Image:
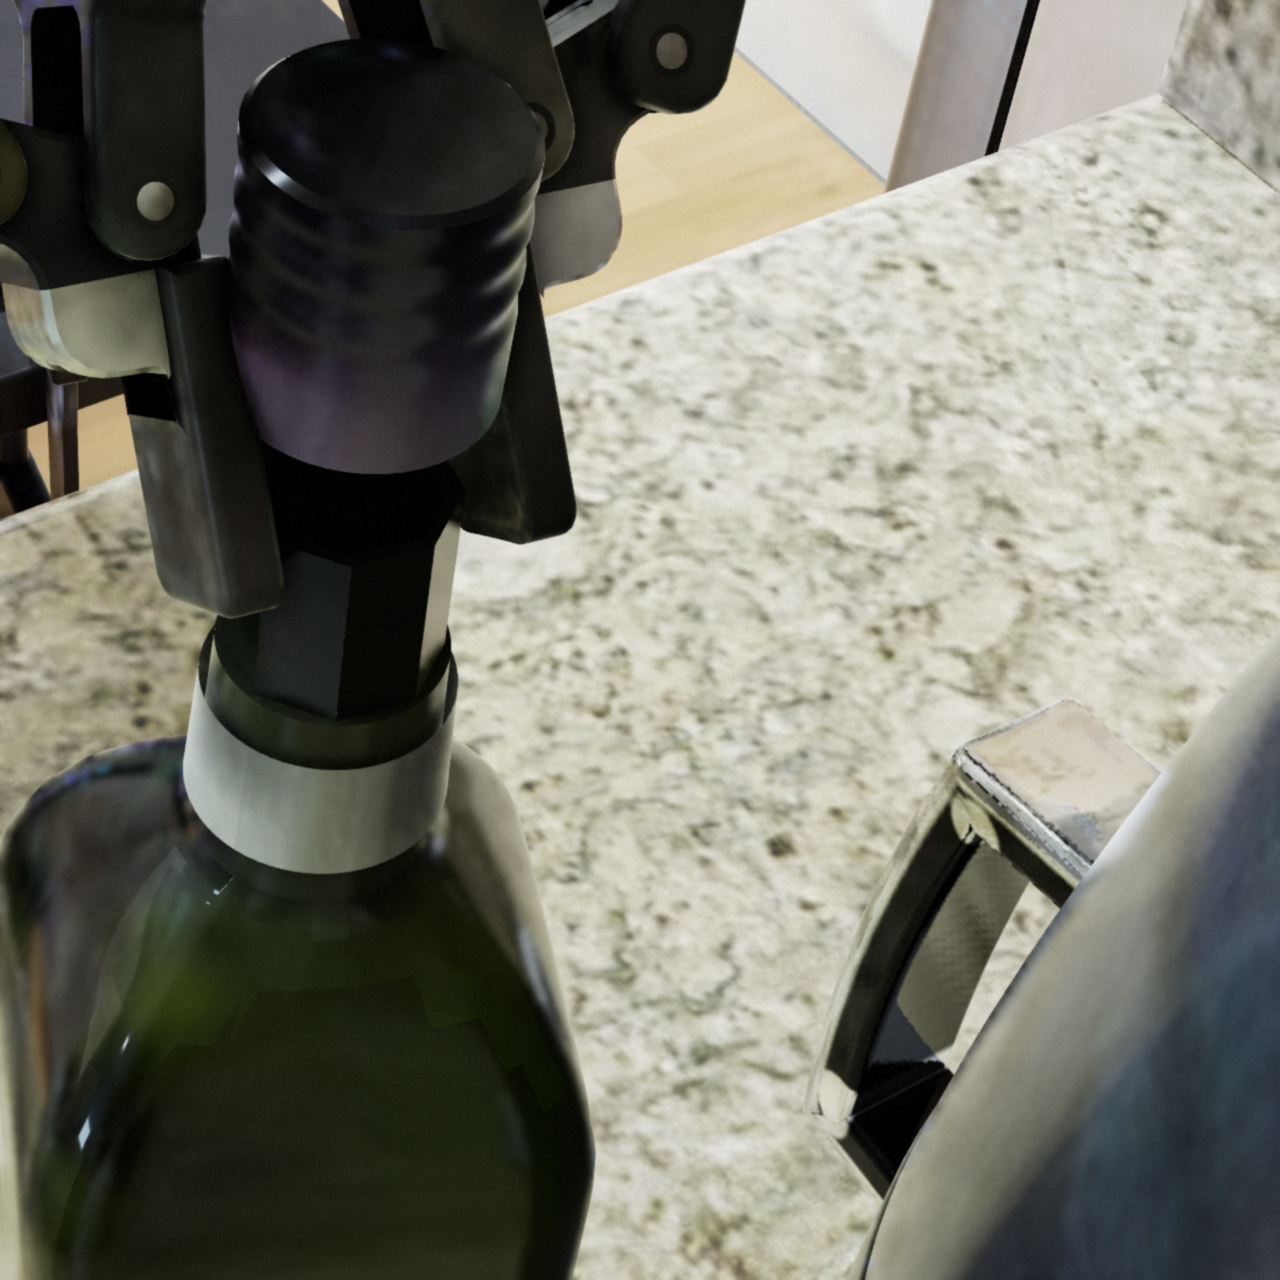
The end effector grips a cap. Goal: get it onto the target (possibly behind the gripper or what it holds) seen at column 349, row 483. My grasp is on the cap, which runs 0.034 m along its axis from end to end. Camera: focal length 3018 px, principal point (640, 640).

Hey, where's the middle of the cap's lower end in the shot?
(360, 375)
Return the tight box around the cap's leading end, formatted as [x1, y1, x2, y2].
[215, 283, 502, 474]
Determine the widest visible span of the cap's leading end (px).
287 px
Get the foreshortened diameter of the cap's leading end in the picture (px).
188 px
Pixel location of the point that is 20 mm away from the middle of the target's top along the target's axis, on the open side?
(363, 347)
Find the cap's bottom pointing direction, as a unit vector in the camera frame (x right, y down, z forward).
[-0.16, 0.68, 0.71]
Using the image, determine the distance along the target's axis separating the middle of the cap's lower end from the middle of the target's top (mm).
13 mm
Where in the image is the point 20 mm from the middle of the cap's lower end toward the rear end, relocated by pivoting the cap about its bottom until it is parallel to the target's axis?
(374, 230)
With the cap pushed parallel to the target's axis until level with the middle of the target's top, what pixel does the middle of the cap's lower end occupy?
(351, 465)
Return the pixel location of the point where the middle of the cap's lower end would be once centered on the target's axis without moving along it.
(358, 393)
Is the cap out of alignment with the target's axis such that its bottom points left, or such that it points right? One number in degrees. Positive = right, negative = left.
-1.2
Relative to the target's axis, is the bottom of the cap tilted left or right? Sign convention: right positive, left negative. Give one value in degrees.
-1.2
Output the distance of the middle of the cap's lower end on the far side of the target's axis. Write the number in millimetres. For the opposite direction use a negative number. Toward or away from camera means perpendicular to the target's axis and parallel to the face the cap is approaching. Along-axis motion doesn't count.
3
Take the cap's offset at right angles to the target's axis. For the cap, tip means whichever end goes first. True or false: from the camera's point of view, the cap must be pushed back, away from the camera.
False
